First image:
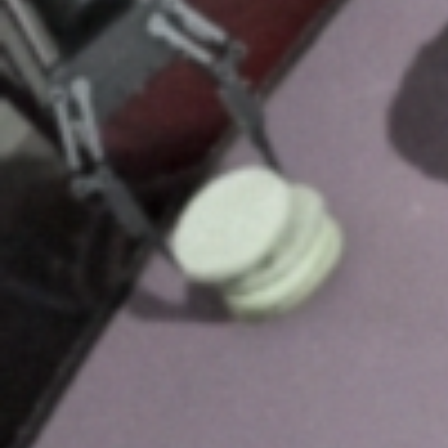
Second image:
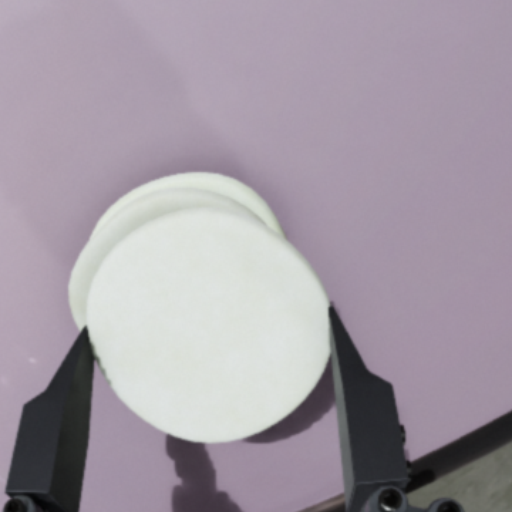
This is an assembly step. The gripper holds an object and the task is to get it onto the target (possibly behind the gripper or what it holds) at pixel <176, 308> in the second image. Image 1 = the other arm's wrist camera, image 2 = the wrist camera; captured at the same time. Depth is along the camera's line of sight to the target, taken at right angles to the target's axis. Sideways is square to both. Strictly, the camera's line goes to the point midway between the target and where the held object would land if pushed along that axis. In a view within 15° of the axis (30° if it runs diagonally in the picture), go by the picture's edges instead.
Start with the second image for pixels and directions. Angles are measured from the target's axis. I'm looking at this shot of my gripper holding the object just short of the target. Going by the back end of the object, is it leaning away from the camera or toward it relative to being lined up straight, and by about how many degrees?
Toward the camera, 9°

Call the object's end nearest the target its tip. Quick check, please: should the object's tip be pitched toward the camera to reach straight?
Yes

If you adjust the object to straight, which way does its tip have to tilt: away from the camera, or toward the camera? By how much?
Toward the camera, 9 degrees

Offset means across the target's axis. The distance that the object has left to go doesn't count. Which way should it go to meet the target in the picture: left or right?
Left
